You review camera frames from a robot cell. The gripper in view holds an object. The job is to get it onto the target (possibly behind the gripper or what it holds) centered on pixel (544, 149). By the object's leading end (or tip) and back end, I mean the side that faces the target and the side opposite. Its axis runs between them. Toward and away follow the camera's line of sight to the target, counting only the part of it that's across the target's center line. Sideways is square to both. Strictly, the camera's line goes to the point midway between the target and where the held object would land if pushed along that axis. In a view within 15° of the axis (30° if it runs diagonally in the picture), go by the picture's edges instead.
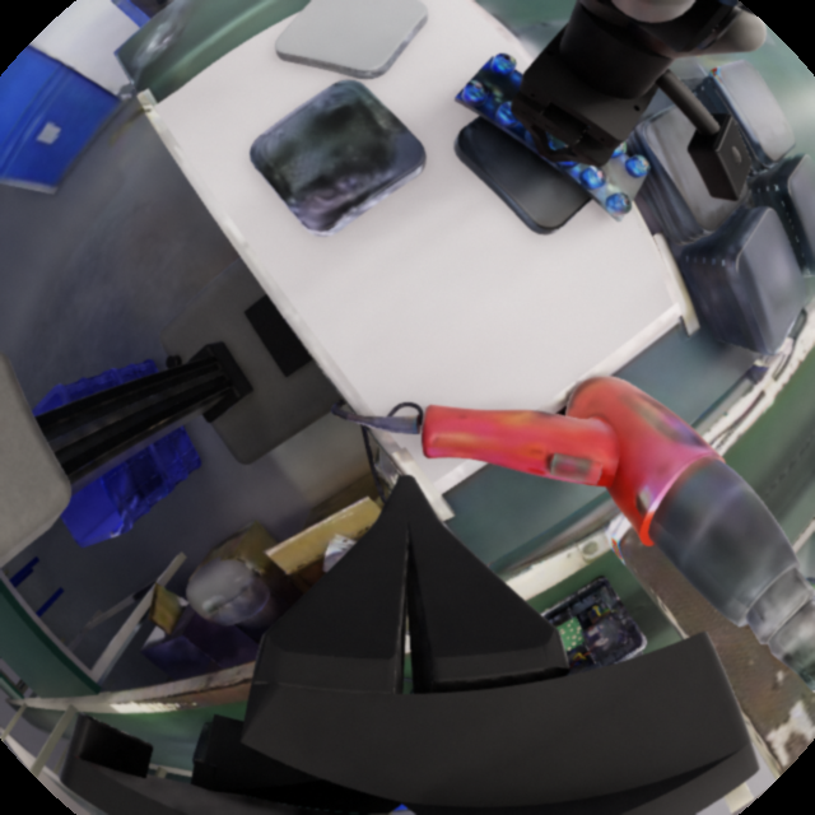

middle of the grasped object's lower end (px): (558, 134)
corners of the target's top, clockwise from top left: (447, 139), (535, 77), (625, 168), (549, 239)
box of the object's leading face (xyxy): [454, 59, 643, 222]
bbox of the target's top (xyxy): [447, 77, 625, 239]
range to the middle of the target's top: 33.6 cm
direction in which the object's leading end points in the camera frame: [-0.04, -0.29, 0.96]
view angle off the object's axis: 37°
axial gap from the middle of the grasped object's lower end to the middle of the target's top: 8.9 mm
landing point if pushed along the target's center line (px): (554, 138)
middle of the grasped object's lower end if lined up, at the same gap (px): (548, 145)
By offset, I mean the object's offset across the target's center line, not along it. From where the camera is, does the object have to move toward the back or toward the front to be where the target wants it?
front
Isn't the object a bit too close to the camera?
No
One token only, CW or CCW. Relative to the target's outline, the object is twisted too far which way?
CCW
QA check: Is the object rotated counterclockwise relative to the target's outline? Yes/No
Yes
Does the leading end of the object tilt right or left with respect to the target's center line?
left
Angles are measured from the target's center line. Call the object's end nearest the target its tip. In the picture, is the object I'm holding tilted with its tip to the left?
Yes
